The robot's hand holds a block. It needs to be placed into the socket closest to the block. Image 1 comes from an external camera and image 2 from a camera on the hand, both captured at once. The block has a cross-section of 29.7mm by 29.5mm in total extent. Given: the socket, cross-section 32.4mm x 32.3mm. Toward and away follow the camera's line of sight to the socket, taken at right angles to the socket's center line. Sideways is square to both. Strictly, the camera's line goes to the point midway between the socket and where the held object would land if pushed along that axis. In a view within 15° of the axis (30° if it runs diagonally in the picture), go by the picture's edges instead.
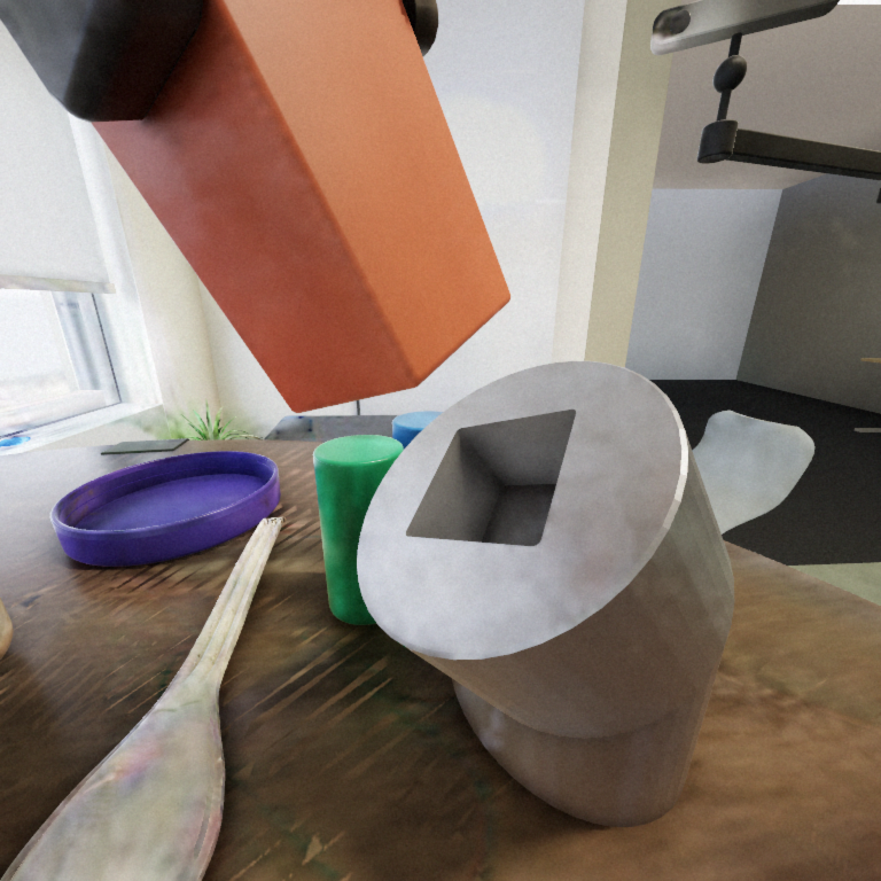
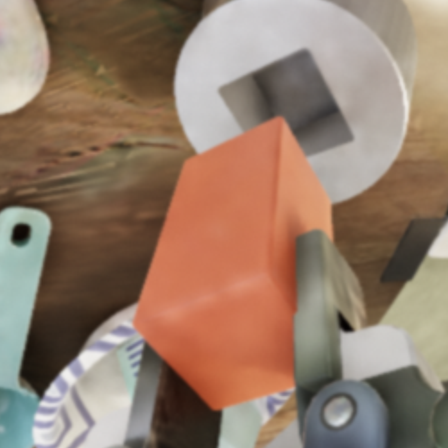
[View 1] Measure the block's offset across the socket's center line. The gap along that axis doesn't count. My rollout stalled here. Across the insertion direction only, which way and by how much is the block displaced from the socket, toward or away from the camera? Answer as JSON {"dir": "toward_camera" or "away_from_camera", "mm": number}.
{"dir": "toward_camera", "mm": 2.3}

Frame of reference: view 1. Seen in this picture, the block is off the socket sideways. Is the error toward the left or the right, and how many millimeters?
Toward the right, 0.7 mm

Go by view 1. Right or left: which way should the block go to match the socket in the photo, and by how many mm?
Left, 0.7 mm

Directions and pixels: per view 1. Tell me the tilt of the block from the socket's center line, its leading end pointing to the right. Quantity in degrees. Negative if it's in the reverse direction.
-10

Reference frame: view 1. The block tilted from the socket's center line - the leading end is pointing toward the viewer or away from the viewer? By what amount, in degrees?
Toward, 6 deg

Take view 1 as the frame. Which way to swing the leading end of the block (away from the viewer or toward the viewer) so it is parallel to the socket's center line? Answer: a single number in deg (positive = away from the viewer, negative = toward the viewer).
6
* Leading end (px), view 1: (403, 358)
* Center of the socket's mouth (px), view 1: (488, 473)
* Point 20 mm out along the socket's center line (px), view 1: (435, 406)
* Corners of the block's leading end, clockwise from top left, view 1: (292, 417), (395, 341), (516, 299), (418, 390)
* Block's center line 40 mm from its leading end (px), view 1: (251, 69)
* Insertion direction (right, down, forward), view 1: [0.55, 0.67, 0.50]
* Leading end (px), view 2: (258, 180)
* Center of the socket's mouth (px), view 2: (285, 114)
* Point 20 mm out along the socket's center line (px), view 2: (269, 149)
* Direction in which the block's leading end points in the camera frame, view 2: [0.07, -0.62, 0.78]
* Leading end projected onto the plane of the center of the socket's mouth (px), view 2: (286, 121)
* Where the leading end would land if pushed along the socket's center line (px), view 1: (495, 477)
